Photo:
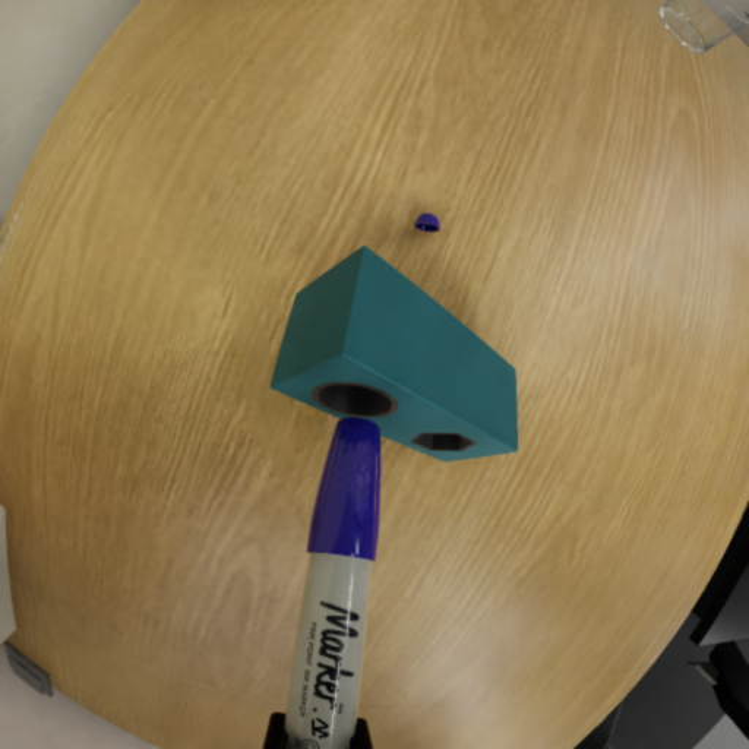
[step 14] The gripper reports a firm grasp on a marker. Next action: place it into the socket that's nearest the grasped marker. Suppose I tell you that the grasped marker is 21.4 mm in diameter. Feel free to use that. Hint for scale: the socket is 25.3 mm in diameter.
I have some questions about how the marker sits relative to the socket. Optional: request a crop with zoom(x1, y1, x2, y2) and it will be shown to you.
zoom(250, 300, 640, 690)
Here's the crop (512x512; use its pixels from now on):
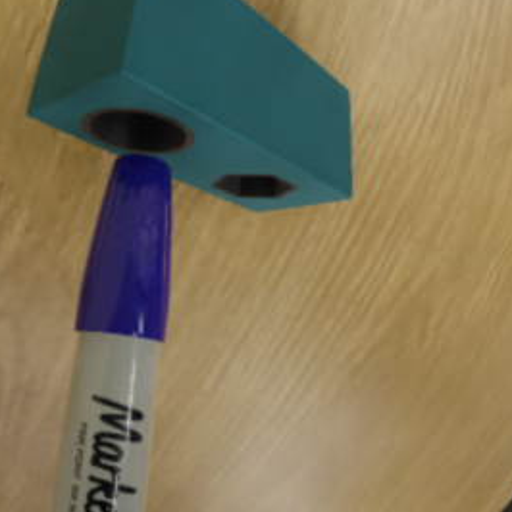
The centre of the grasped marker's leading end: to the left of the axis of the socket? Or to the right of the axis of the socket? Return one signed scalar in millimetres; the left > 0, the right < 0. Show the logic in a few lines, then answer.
Leading end at (141, 167), socket at (137, 133)
Gap along the axis ≈ 7.0 mm
Pushed straight in, it lands at (145, 142)
Its miss has a component of 9.5 px to the right
Scale that way ≈ 3.84 px/mm
Offset = 9.5 / 3.84 = 2.5 mm
So: -2.5
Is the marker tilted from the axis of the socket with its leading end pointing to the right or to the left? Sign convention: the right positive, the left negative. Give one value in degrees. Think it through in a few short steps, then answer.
Leading end at (141, 167)
50 mm back along its center line: (116, 361)
If it were straight, that would be at (113, 360)
The difference has a component of 3.5 px to the right
At about 4.32 px/mm, that's 3.5 / 4.32 = 0.8 mm
Its rear end leans asin(0.8 / 50) = 1° that way, so its leading end points to the left
So: -1
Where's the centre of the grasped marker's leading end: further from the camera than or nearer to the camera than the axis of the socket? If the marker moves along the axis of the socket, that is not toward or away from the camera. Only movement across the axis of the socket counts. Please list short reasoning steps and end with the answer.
Leading end at (141, 167), socket at (137, 133)
Gap along the axis ≈ 7.0 mm
Pushed straight in, it lands at (145, 142)
Its miss has a component of 8.0 px further from the camera
Scale that way ≈ 1.41 px/mm
Offset = 8.0 / 1.41 = 5.7 mm
So: Further
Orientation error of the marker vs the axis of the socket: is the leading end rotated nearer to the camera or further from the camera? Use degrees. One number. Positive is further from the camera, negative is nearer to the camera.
7
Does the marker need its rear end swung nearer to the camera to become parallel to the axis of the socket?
No
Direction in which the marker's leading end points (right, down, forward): [0.10, -0.83, 0.55]
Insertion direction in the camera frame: [0.13, -0.89, 0.45]
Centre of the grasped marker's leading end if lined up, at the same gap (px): (133, 158)
